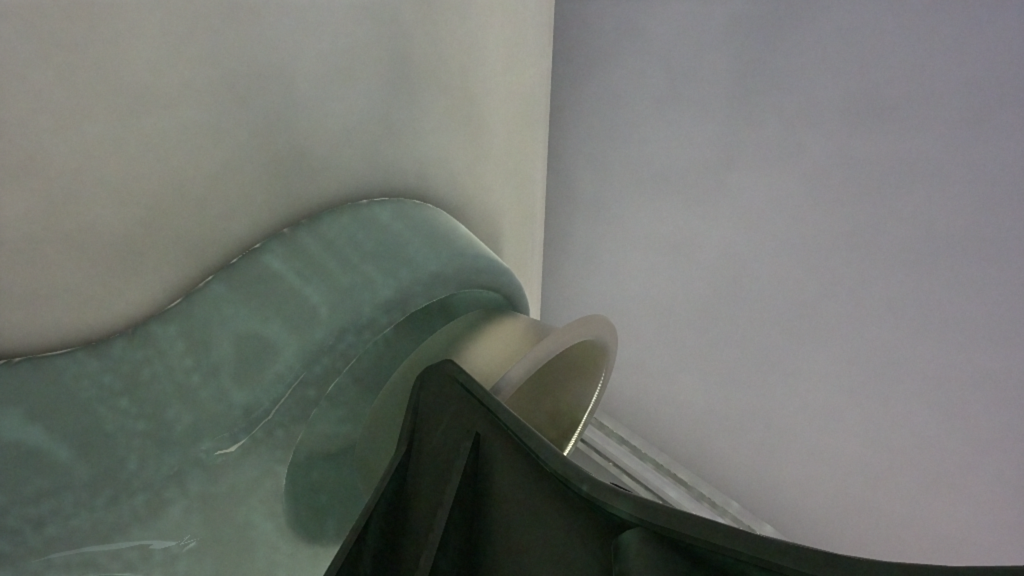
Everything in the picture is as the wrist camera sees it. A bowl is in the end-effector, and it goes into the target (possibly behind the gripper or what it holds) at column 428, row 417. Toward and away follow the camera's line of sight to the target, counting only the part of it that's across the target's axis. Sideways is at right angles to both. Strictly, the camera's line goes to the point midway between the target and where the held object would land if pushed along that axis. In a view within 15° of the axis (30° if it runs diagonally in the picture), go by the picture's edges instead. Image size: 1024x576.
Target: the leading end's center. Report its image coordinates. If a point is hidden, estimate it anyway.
(448, 399)
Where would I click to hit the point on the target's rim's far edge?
(470, 451)
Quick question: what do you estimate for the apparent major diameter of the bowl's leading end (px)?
228 px
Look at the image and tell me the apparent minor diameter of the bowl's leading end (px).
101 px
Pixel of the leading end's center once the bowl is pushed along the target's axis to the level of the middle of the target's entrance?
(445, 396)
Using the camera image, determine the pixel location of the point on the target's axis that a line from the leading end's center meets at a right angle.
(431, 420)
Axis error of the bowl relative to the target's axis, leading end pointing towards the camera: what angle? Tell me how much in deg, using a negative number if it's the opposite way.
1
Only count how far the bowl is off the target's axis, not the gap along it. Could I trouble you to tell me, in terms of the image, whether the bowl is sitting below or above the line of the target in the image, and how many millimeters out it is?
Above, 11 mm
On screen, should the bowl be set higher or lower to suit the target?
lower
